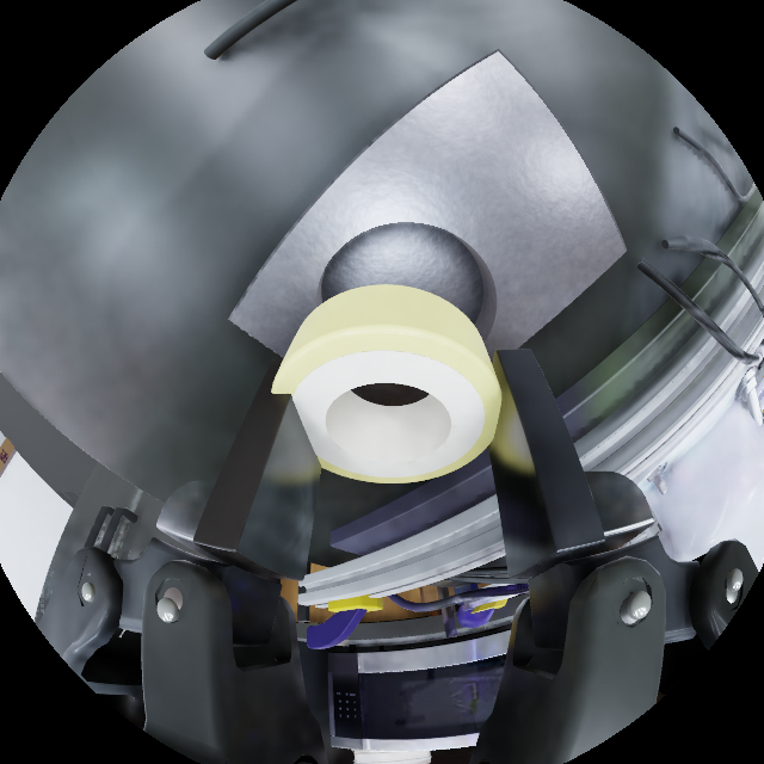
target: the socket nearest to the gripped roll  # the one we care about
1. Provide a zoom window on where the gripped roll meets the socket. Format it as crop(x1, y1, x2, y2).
crop(180, 70, 600, 490)
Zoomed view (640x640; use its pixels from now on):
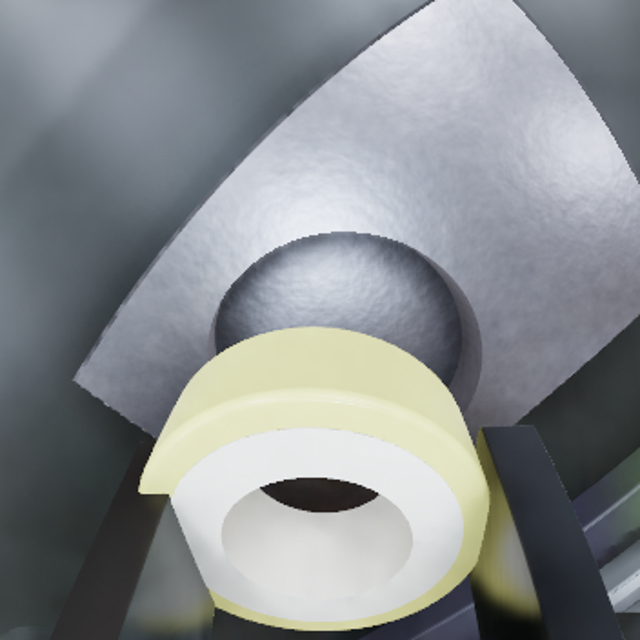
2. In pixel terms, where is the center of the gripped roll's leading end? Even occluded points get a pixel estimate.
(321, 459)
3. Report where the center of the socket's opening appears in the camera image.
(351, 366)
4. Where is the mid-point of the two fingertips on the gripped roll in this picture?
(336, 475)
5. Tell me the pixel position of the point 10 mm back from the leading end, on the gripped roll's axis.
(322, 507)
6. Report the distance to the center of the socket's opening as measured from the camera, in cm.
7.1 cm
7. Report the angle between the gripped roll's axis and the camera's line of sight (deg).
37
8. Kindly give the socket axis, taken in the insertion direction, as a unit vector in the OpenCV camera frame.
[-0.06, -0.60, 0.80]
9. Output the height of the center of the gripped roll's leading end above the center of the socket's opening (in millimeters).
12.8
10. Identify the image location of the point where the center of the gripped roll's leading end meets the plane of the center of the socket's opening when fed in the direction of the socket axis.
(314, 415)
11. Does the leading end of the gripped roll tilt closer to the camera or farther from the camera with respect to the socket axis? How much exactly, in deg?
1° closer
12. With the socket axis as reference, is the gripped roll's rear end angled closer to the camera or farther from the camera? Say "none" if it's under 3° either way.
none
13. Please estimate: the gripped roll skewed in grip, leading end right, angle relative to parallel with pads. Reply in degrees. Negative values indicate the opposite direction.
-3
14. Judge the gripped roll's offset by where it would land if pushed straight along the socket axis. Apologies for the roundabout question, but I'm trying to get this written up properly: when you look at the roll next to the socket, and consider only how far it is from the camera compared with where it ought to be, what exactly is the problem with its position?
It's too far from the camera
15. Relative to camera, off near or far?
Far
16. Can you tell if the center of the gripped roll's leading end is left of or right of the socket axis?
Left
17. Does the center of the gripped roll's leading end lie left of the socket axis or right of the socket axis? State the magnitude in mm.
7.7 mm left
